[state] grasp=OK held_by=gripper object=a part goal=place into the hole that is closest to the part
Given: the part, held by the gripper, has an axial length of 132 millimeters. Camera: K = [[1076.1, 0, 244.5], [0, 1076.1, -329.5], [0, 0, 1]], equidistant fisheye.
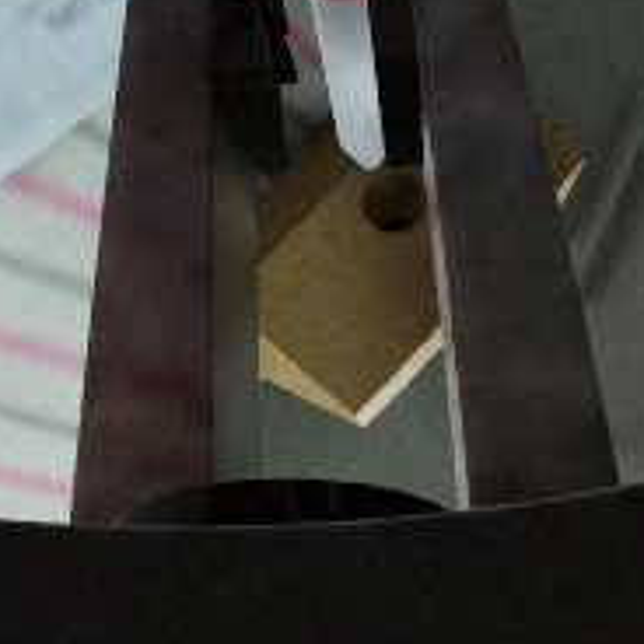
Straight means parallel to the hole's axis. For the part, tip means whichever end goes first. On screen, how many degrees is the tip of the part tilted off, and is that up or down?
7°, down
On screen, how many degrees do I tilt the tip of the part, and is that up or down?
7°, up
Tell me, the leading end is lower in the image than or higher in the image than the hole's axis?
higher
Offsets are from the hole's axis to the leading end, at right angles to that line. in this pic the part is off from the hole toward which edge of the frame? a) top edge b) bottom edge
a
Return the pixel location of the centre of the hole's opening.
(394, 203)
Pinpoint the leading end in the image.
(370, 161)
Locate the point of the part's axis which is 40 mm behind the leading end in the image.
(354, 53)
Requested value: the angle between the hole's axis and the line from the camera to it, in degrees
14 deg
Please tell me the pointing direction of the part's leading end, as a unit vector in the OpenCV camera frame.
[0.15, 0.75, 0.65]
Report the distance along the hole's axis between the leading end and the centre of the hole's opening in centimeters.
Can't tell exactly from nearly end-on: roughly 0.10 to 2.20 cm. A side view would help.
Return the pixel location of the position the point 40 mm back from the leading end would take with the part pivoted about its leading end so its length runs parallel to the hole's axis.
(361, 82)
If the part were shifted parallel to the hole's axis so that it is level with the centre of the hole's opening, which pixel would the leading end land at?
(372, 174)
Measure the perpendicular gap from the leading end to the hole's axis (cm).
0.67 cm
